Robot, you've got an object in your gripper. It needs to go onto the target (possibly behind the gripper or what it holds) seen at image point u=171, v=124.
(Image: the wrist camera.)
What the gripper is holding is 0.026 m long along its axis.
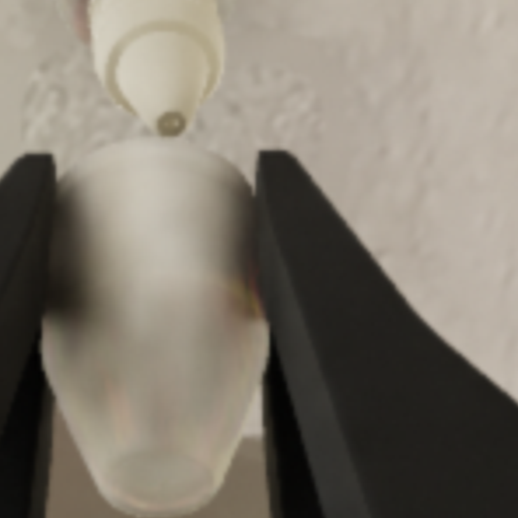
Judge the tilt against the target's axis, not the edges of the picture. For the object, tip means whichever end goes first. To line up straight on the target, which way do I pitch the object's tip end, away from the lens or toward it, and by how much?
Away from the lens, 10°
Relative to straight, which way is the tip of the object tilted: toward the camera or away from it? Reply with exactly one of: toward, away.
toward
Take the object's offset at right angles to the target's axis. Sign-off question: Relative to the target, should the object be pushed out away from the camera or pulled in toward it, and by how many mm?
In toward the camera, 7 mm
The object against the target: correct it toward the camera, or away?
toward the camera
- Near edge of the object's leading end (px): (142, 135)
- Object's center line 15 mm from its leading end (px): (156, 357)
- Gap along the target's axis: 4 mm
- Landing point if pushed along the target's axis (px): (149, 189)
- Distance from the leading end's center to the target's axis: 7 mm
